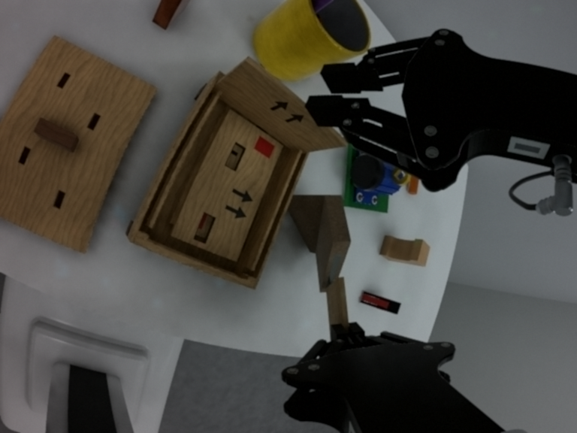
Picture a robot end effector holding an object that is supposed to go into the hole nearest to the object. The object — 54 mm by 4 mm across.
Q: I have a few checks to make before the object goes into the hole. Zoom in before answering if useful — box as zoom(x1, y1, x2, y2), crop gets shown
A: zoom(270, 240, 370, 340)
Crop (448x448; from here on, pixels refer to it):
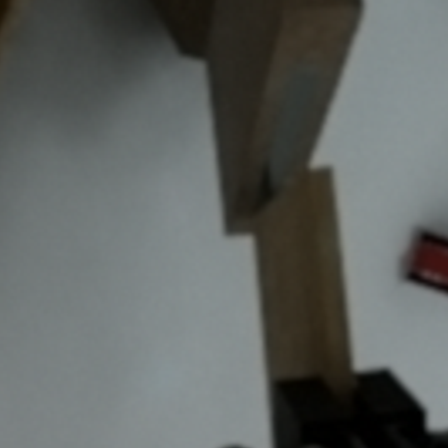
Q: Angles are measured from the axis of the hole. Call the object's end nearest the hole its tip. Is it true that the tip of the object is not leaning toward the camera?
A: No
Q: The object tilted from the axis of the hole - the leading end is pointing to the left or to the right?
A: Right
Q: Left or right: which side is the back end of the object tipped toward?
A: Left
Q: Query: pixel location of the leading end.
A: [287, 194]
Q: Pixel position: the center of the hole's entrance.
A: [283, 150]
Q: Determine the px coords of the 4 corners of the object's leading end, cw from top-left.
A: [251, 217], [308, 167], [333, 165], [271, 216]
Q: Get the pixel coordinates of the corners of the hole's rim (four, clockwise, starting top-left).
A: [292, 74], [321, 72], [274, 211], [251, 213]
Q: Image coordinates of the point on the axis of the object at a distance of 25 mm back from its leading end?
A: [301, 335]
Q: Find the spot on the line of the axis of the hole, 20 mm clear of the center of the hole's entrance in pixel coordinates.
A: [297, 253]
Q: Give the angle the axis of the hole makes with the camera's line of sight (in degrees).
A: 64.2°
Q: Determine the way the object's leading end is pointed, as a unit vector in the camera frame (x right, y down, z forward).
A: [-0.06, -0.92, 0.39]
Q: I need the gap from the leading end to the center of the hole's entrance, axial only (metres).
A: 0.0089 m
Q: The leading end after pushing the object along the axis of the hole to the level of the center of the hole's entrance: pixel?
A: [281, 149]
